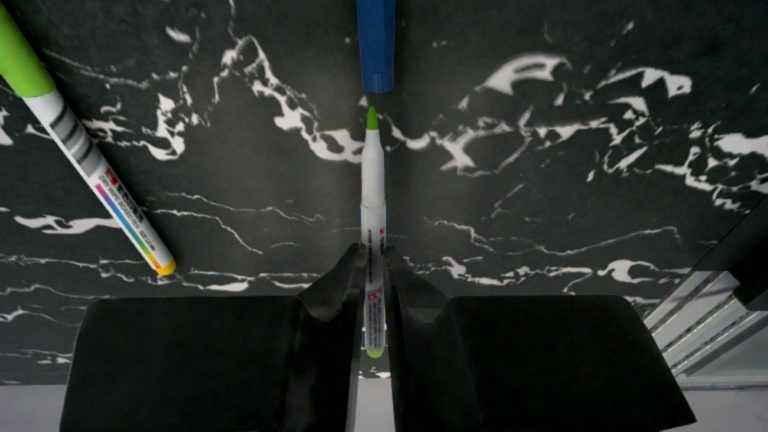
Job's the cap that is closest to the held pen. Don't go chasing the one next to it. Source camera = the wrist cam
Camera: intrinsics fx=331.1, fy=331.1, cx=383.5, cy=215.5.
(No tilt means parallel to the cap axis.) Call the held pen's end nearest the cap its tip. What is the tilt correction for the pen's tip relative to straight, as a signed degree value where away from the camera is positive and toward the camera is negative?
-8°
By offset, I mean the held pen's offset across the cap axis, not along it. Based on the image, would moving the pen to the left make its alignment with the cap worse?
Yes
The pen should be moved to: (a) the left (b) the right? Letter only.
b
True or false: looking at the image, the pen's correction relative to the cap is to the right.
True
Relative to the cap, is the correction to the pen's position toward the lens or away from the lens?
Away from the lens
